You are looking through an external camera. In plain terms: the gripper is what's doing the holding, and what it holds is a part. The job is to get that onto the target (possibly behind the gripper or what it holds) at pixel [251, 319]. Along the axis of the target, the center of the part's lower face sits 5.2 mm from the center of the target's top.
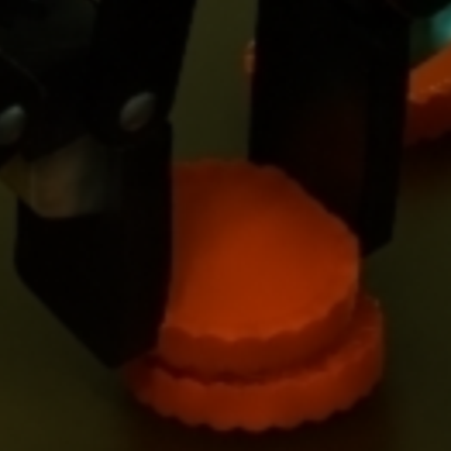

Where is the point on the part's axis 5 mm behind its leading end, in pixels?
(226, 255)
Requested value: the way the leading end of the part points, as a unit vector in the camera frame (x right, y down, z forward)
[-0.05, 0.76, 0.65]
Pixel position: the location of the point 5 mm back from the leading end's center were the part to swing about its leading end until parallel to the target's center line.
(222, 249)
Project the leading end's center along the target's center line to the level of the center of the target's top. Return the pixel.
(225, 323)
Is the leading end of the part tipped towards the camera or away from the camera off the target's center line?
Away
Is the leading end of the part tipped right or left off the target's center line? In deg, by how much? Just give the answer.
6° left
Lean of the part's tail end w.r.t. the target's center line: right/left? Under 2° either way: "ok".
Right
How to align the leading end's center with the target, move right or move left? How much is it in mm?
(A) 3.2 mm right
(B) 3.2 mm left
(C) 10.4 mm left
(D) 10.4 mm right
A
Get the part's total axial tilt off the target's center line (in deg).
16
